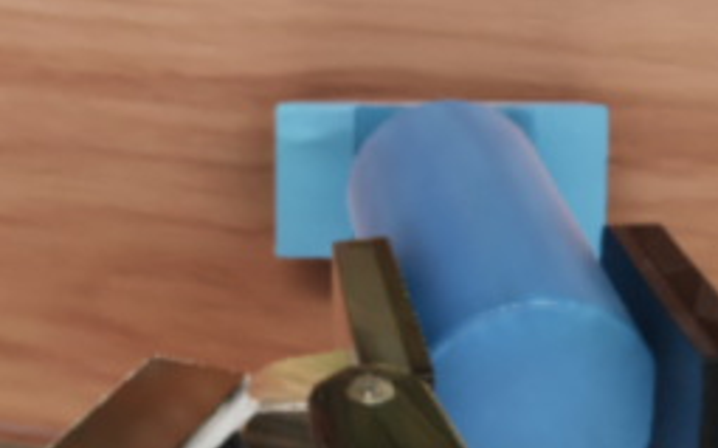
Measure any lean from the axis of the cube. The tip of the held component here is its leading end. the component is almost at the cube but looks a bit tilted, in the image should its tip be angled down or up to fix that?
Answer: its tip should be angled down.

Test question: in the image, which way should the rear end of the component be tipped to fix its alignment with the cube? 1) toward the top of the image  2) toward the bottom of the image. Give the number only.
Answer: 1

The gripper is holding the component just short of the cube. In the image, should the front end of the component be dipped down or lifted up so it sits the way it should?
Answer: down

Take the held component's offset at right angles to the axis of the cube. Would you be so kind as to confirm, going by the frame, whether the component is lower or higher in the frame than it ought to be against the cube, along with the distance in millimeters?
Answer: Higher, 2.6 mm

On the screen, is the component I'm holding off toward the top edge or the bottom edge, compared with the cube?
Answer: top

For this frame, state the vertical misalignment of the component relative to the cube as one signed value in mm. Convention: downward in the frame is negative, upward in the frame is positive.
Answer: +2.6 mm

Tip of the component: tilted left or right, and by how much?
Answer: Left by 8°

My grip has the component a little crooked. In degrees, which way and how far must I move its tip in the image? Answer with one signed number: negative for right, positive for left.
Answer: -8°
